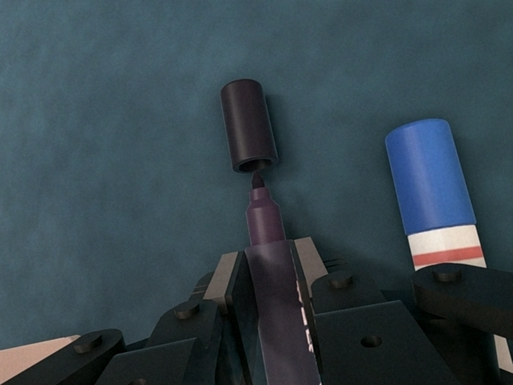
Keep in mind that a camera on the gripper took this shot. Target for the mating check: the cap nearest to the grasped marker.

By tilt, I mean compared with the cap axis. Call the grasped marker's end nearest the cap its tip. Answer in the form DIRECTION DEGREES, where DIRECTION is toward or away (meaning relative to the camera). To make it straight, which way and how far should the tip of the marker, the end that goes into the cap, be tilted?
away 4
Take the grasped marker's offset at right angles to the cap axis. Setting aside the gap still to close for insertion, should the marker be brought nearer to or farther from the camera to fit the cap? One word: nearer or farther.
farther
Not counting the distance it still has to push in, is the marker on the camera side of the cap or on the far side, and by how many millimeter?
On the camera side, 8 mm.
